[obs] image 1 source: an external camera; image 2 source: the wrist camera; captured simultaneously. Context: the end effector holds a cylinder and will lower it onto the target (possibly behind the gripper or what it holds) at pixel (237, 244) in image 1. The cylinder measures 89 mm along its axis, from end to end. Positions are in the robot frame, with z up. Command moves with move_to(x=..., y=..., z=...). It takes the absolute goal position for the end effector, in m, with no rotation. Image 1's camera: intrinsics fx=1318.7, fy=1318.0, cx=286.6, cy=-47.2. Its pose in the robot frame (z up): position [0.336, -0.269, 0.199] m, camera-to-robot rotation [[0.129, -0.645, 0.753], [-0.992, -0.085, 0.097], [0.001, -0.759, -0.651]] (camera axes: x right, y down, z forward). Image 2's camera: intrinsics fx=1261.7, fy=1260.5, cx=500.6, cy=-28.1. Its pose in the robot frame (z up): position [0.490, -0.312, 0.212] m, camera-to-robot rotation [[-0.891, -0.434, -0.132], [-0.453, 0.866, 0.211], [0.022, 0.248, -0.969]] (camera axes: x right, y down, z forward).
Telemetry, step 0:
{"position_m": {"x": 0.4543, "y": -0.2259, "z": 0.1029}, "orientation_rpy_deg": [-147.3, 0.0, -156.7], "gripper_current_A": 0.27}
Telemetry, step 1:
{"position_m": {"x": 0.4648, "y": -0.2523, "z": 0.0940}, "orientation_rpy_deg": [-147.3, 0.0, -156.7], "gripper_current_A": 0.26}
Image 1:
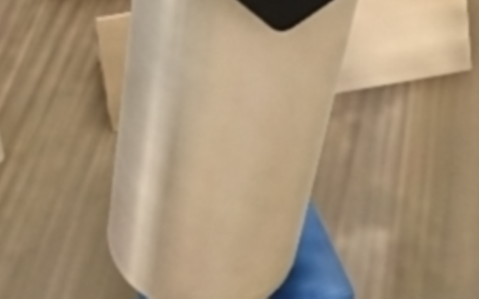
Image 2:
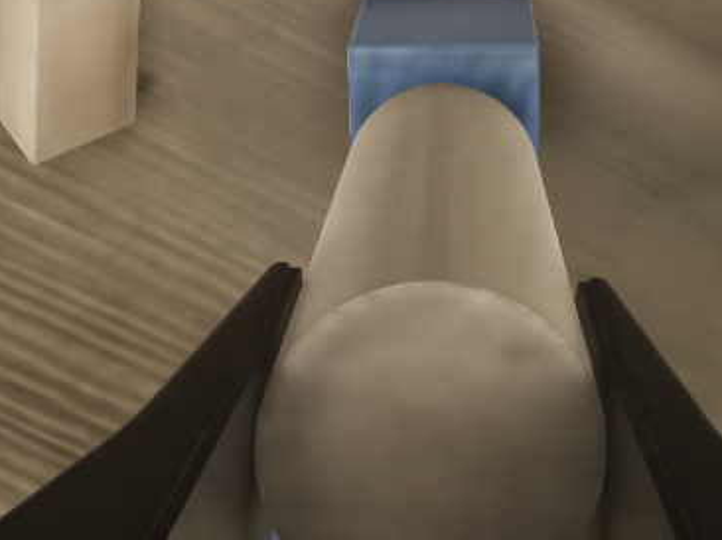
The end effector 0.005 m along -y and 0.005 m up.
move_to(x=0.4648, y=-0.2573, z=0.0990)
